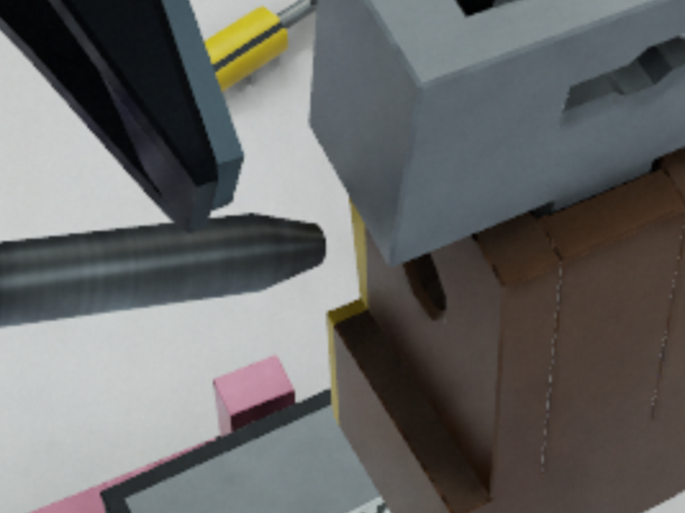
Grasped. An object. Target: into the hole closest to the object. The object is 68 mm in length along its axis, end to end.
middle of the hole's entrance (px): (422, 274)
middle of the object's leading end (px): (321, 243)
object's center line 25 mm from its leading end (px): (30, 280)
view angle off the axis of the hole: 72 degrees
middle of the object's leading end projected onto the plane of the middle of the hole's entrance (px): (396, 213)
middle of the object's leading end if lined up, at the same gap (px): (347, 306)

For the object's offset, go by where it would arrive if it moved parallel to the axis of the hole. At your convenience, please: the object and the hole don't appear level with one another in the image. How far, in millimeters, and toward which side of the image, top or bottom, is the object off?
Toward the top, 6 mm

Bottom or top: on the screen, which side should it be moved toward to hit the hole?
bottom
